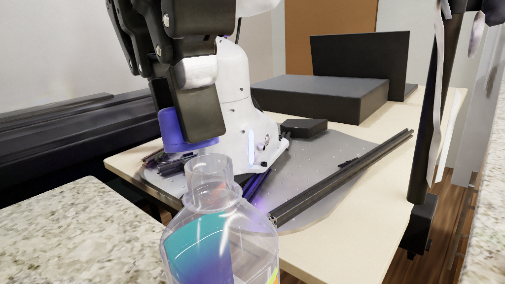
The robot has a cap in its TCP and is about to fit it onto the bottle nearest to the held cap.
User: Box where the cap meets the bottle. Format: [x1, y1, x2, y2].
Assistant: [140, 100, 250, 210]
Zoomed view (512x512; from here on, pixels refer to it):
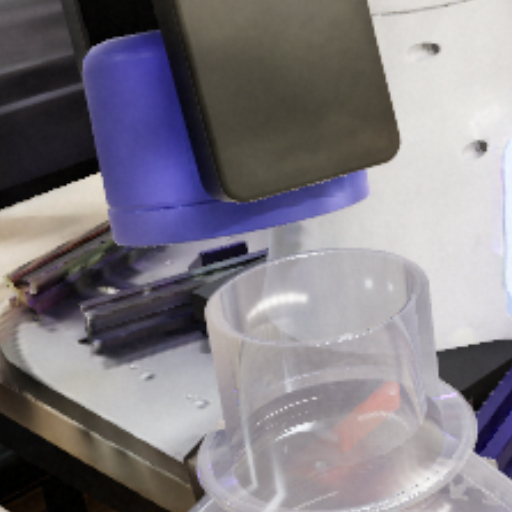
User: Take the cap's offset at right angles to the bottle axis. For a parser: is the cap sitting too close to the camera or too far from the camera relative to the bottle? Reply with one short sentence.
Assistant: It is too far from the camera.
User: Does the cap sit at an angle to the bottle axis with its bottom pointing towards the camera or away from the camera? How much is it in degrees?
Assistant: 15.1° towards
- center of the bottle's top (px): (318, 294)
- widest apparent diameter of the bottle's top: 226 px
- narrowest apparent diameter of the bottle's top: 97 px
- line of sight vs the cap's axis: 83.3°
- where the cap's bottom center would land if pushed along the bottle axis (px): (250, 253)
